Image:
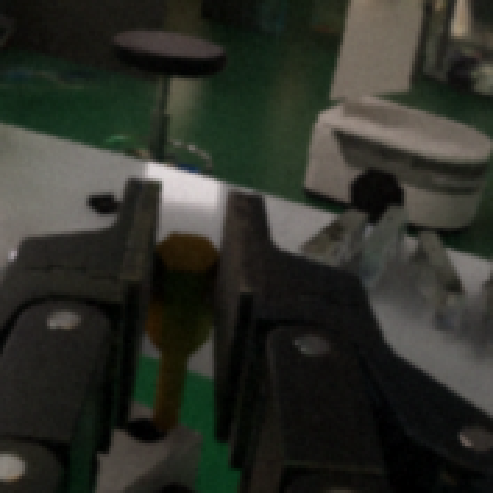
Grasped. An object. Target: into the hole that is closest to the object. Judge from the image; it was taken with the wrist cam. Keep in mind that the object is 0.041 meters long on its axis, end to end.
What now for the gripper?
Tilt the object's back end 13.6 deg farther from the camera, pivoting on its bottom. Shift the object 3.3 mm left and 1.6 mm closer to the camera. Then guide it straight in.
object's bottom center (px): (165, 423)
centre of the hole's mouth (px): (146, 430)
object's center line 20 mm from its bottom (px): (175, 347)
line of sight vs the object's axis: 42.0 deg
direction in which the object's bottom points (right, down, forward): [-0.05, 0.75, 0.66]
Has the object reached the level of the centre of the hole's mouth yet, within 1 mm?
yes
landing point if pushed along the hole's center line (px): (164, 427)
